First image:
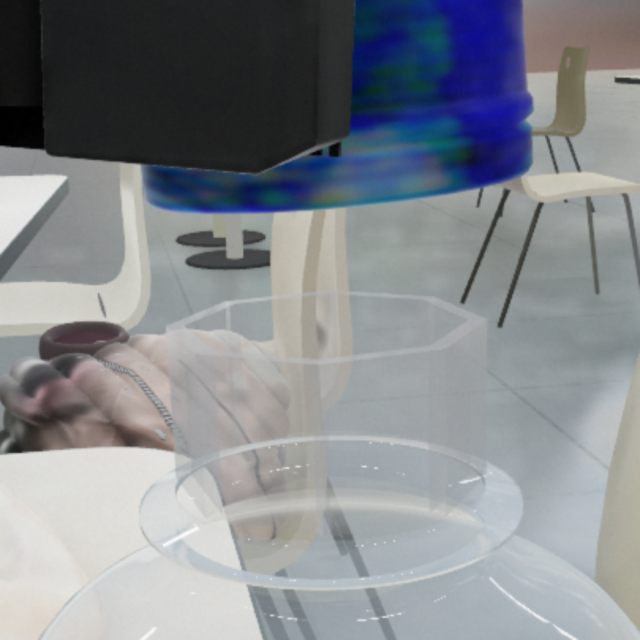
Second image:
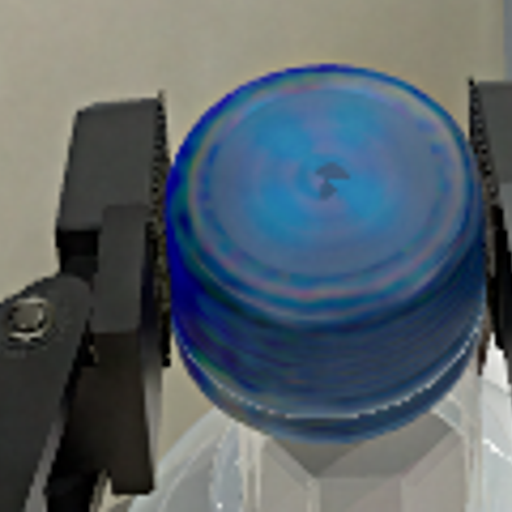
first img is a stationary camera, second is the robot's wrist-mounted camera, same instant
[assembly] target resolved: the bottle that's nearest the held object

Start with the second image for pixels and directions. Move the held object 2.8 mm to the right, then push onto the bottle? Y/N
No. Tilt the held object's upper end 3° away from the viewer, pivoting on its leading end. Then make that move, and slide it straight on.
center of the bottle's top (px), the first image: [325, 322]
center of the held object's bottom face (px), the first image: [337, 184]
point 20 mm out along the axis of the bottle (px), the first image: [318, 71]
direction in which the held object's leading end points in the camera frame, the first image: [0.09, 0.96, 0.26]
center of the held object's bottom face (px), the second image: [327, 298]
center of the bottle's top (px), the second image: [358, 377]
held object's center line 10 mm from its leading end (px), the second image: [325, 229]
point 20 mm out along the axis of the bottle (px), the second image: [352, 232]
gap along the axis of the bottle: 11.0 mm
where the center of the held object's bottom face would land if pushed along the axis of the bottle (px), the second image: [332, 376]
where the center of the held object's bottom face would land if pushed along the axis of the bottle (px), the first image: [341, 315]
